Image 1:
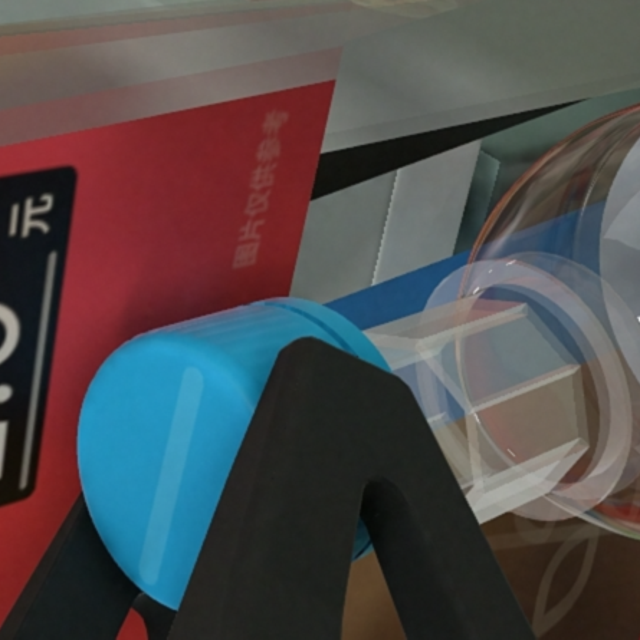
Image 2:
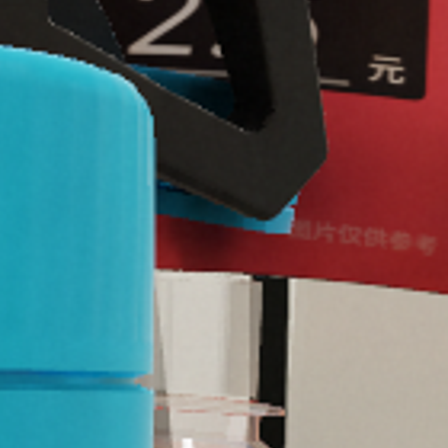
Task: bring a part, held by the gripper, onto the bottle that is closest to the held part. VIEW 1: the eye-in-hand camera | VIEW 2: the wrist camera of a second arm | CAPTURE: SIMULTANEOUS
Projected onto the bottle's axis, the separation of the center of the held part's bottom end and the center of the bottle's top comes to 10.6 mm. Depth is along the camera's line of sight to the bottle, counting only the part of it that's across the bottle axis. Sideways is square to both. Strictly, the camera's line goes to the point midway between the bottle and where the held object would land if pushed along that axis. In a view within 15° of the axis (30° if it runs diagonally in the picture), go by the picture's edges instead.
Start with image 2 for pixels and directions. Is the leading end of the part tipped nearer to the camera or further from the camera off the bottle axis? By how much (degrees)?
further, 10 degrees

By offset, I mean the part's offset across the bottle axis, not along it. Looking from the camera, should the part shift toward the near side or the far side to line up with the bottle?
Near side

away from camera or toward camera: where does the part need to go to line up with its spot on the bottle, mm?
toward camera, 5.3 mm

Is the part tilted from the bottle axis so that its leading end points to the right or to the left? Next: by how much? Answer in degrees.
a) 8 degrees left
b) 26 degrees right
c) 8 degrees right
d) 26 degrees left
a

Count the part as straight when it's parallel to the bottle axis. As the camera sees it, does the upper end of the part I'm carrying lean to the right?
Yes

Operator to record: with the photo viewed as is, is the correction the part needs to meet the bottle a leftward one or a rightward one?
Leftward
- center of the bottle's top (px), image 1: (402, 434)
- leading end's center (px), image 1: (298, 431)
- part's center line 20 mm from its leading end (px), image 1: (173, 477)
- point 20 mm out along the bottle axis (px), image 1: (262, 488)
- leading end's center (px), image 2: (173, 208)
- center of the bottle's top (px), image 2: (164, 274)
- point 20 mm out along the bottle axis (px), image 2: (166, 141)
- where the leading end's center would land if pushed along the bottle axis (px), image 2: (172, 277)
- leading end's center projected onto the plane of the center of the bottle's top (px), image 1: (369, 405)
